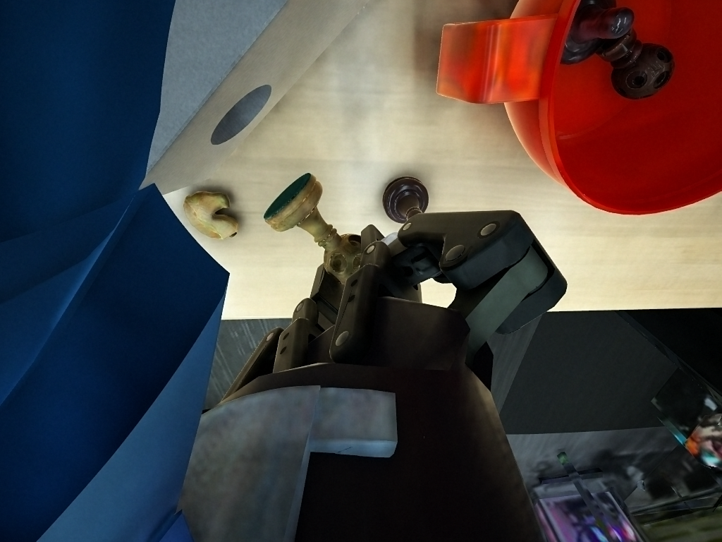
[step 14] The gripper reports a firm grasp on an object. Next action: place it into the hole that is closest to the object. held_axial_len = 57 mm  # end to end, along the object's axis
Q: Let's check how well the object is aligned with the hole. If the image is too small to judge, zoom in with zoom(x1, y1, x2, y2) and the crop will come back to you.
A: zoom(80, 60, 390, 370)
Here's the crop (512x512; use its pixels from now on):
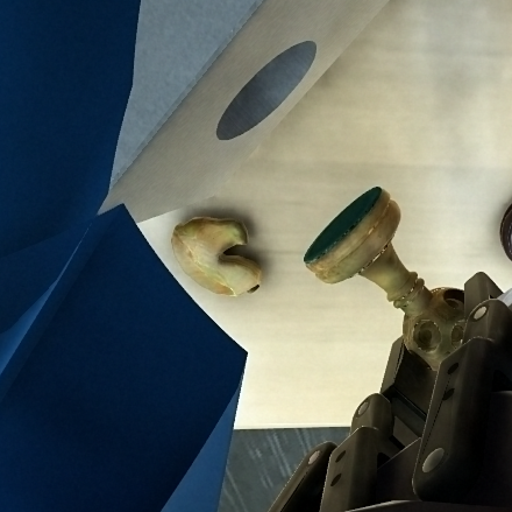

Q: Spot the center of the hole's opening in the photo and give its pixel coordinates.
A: (268, 92)

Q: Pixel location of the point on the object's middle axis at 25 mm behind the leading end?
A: (400, 285)

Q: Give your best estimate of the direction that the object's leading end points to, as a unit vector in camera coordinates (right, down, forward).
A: [-0.63, -0.65, -0.43]

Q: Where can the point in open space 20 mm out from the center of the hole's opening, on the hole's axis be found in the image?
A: (326, 155)

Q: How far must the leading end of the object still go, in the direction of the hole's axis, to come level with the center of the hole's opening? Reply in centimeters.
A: 3.4 cm

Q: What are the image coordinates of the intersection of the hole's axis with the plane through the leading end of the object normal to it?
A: (365, 197)

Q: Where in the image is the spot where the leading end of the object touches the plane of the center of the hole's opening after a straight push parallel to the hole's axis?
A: (248, 125)

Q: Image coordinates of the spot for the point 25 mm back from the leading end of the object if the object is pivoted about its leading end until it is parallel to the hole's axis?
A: (402, 288)

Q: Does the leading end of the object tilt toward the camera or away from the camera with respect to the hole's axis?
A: Toward

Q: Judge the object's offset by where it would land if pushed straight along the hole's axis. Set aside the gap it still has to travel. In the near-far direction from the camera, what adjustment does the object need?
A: Move it nearer the camera.

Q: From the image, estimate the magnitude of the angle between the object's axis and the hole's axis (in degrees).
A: 10.5

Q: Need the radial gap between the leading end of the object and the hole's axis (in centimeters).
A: 1.4
